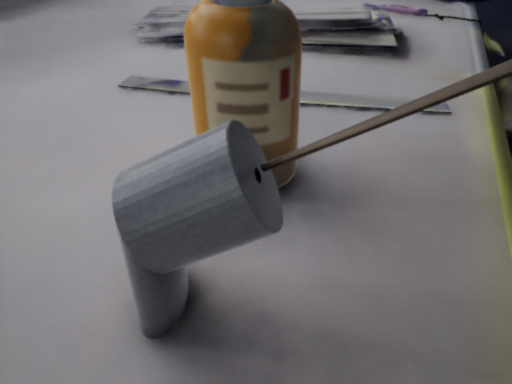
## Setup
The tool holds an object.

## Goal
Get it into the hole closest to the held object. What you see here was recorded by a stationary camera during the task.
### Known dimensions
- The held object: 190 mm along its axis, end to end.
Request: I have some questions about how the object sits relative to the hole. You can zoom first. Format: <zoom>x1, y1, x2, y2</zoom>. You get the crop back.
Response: <zoom>220, 100, 330, 210</zoom>
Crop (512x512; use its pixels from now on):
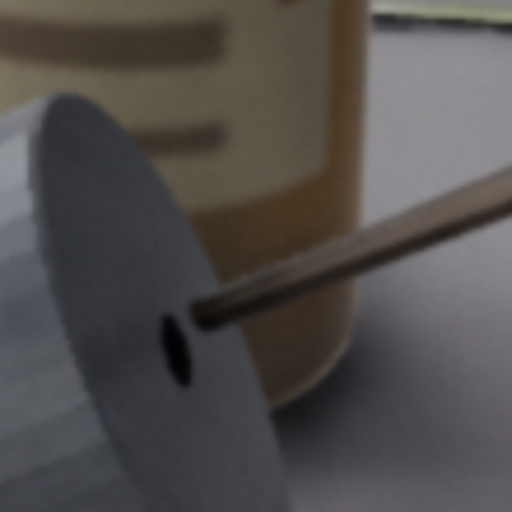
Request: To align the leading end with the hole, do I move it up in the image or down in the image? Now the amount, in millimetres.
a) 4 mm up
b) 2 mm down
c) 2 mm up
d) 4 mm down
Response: b
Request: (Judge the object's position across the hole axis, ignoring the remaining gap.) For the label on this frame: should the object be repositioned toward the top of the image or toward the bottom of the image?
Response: Bottom
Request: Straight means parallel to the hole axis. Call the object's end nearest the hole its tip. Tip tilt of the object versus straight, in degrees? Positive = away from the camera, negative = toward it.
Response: +9.0°
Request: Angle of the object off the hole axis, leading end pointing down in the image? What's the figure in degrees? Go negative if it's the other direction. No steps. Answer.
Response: -0.5
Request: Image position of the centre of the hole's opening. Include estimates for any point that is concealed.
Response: (176, 350)
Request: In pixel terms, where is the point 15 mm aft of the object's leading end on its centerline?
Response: (365, 249)
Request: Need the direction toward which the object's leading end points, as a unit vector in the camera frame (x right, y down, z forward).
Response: [-0.84, 0.32, 0.44]
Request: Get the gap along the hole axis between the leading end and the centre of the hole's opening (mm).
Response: 2
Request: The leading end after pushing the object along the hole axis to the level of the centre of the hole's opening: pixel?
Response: (174, 327)
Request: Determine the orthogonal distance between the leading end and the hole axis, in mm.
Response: 3
